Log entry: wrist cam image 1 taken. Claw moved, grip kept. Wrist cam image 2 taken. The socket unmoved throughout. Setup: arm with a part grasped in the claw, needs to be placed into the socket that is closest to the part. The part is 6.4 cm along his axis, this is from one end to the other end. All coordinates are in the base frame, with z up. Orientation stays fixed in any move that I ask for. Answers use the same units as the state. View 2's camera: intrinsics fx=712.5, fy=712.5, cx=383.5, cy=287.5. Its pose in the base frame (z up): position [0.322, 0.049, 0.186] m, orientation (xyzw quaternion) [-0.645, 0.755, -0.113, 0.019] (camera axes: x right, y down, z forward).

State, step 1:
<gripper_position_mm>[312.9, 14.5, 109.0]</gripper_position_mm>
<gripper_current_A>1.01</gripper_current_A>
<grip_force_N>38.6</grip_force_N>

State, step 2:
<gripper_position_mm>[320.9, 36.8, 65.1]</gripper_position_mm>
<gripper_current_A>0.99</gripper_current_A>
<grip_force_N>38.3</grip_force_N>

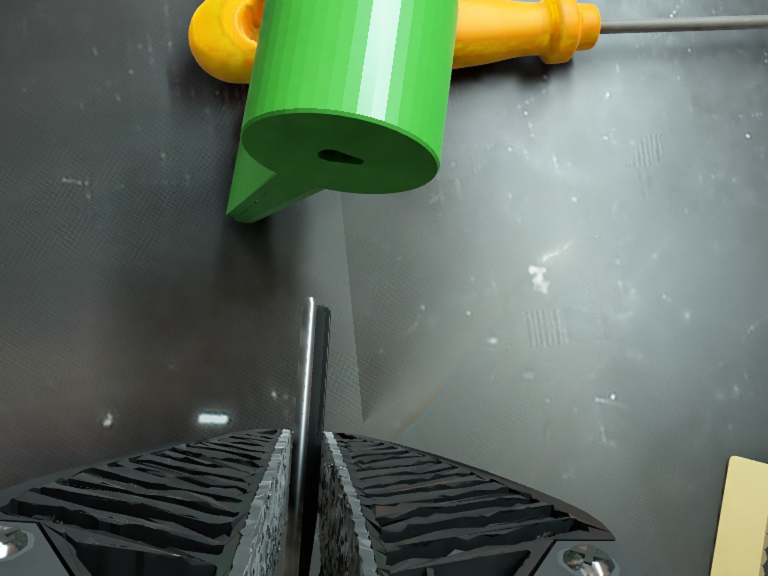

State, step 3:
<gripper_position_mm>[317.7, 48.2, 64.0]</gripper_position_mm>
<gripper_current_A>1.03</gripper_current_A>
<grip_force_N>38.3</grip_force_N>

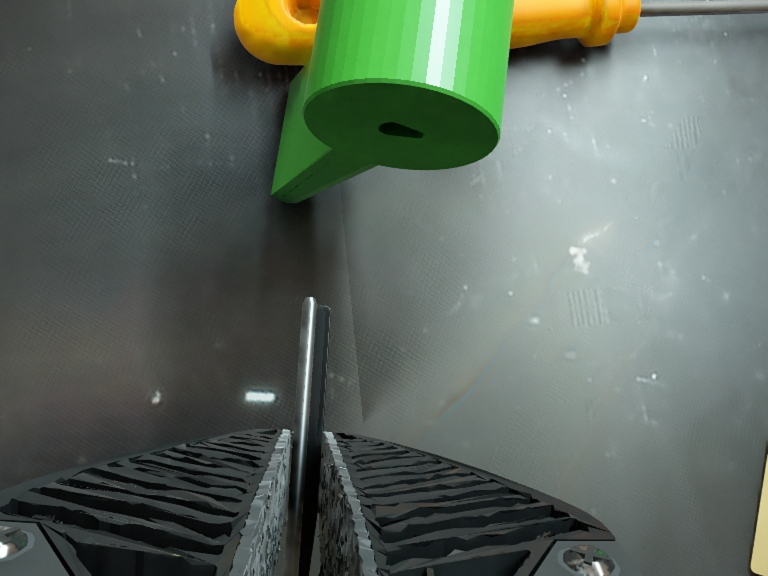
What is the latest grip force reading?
38.3 N

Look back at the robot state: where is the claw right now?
[317.7, 48.2, 64.0]

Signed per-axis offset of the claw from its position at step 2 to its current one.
[-3.2, 11.4, -1.1]
